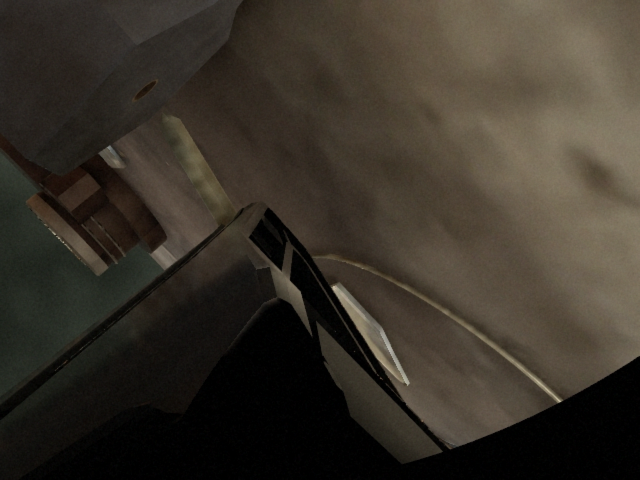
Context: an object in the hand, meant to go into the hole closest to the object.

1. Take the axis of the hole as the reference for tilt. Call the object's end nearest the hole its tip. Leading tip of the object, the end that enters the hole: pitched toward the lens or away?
Away
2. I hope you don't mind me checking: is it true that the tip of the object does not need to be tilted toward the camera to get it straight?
No
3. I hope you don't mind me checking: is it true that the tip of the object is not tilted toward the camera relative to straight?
Yes
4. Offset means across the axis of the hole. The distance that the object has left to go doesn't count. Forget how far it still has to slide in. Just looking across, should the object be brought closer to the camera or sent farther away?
closer
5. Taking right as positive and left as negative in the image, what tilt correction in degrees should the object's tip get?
-10°
